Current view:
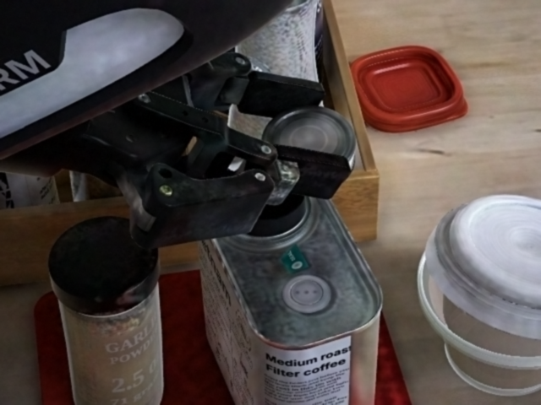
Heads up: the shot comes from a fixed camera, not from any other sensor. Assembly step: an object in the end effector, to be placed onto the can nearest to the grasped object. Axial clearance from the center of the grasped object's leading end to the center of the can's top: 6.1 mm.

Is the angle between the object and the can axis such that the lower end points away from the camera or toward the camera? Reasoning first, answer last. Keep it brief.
Lower end at x=308, y=157
10 mm back along its center line: x=308, y=143
If it were straight, that would be at x=308, y=142
The difference has a component of 1.8 px toward the camera
At about 1.51 px/mm, that's 1.8 / 1.51 = 1.2 mm
Its rear end leans asin(1.2 / 10) = 7° that way, so its lower end points away from the camera
Answer: away

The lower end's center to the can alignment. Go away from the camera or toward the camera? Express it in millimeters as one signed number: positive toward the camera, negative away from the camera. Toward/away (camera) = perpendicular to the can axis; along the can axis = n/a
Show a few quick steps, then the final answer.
Lower end at x=308, y=157, can at x=263, y=190
Gap along the axis ≈ 6.1 mm
Pushed straight on, it lands at x=308, y=167
Its miss has a component of 22.8 px away from the camera
Scale that way ≈ 1.53 px/mm
Offset = 22.8 / 1.53 = 14.9 mm
Answer: +14.9
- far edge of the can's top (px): x=263, y=161
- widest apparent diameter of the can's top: 84 px
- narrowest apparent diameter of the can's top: 60 px
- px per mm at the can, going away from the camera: 1.6
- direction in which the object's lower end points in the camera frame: [0.03, 0.60, 0.80]
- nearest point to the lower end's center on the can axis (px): x=263, y=181
